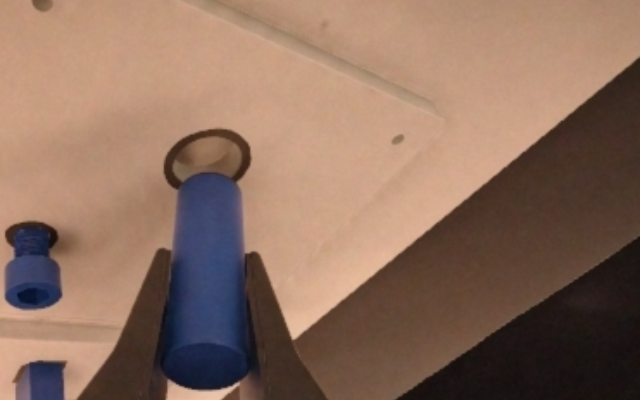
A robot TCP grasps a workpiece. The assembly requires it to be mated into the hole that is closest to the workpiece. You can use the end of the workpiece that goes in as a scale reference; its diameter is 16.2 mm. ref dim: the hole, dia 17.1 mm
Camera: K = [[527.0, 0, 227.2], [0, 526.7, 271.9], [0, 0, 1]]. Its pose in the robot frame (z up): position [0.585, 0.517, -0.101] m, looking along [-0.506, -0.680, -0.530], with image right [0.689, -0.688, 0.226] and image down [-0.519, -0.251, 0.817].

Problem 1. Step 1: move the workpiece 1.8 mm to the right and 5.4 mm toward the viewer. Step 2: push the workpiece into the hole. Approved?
No. Swing the workpiece's rear end 10 deg to the right and 13 deg away from the viewer, pivoting on its leading end. Then make that move, and slide it straight in.
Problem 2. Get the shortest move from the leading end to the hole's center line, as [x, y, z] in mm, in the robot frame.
[4.6, 3.3, 0.0]
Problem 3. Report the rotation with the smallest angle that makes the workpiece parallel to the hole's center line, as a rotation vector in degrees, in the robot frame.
[17, 1, 0]
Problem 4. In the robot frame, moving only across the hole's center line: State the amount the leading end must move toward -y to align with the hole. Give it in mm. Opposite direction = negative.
-3.3
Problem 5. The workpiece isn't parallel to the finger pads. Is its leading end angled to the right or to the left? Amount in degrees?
0 deg
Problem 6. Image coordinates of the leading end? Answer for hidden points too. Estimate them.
x=209, y=198
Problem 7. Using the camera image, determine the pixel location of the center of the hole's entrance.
x=207, y=164
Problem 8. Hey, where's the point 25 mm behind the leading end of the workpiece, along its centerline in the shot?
x=208, y=270
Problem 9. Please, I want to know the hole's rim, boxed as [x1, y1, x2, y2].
[172, 136, 241, 188]
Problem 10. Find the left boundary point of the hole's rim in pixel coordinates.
x=173, y=173
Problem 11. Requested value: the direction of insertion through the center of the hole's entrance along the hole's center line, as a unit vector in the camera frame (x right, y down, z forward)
[-0.23, -0.82, 0.53]
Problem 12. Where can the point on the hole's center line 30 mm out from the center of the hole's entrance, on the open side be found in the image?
x=236, y=263
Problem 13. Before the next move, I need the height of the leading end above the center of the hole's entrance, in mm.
5.9
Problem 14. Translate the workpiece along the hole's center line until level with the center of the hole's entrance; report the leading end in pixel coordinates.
x=204, y=180
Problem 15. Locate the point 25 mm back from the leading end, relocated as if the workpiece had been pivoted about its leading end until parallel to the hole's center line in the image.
x=233, y=281
